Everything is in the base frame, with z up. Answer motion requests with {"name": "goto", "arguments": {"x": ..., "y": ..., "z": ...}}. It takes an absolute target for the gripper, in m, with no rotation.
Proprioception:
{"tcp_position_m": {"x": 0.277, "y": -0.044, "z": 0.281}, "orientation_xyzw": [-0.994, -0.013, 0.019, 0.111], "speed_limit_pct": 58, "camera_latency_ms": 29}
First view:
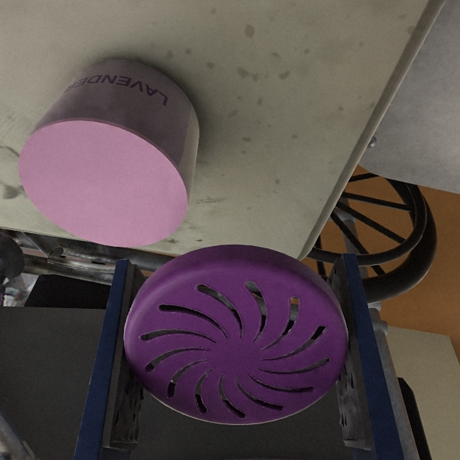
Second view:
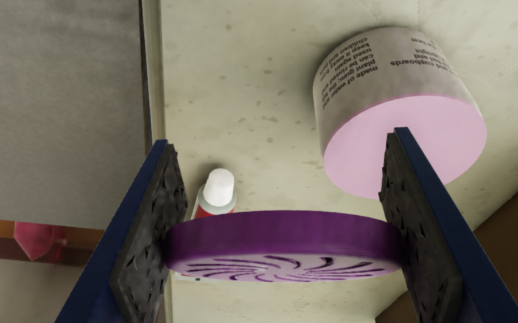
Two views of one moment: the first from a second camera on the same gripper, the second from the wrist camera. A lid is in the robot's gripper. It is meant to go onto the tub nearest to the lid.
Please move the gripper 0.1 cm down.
{"name": "goto", "arguments": {"x": 0.277, "y": -0.044, "z": 0.280}}

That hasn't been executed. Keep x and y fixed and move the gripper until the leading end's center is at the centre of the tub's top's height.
{"name": "goto", "arguments": {"x": 0.277, "y": -0.044, "z": 0.238}}
